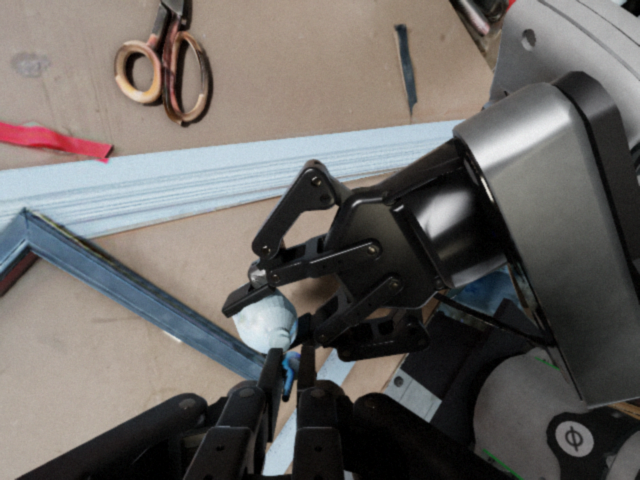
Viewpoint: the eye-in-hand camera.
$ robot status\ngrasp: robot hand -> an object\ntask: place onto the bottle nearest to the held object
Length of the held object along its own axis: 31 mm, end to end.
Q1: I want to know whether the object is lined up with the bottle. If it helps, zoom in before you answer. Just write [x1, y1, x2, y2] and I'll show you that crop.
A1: [260, 330, 360, 430]
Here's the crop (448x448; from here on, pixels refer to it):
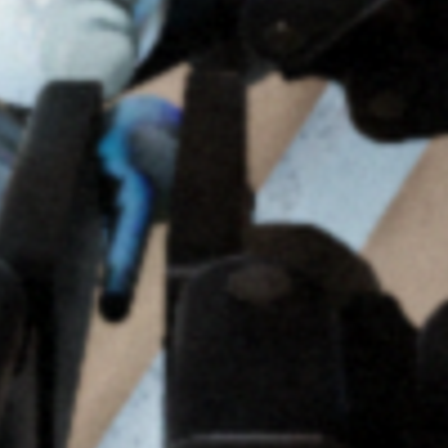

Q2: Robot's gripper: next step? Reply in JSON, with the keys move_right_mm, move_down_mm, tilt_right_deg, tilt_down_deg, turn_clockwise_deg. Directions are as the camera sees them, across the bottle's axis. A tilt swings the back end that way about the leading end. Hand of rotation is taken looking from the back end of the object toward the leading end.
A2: {"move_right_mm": 0.4, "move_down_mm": -2.4, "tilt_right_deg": 23, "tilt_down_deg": 5, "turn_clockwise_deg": 0}
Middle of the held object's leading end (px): (143,153)
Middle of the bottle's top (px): (100,65)
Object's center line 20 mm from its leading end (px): (123,240)
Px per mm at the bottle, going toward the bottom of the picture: 7.9
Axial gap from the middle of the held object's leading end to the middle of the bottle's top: 18 mm
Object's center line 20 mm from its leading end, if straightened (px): (207,250)
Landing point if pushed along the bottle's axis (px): (97,85)
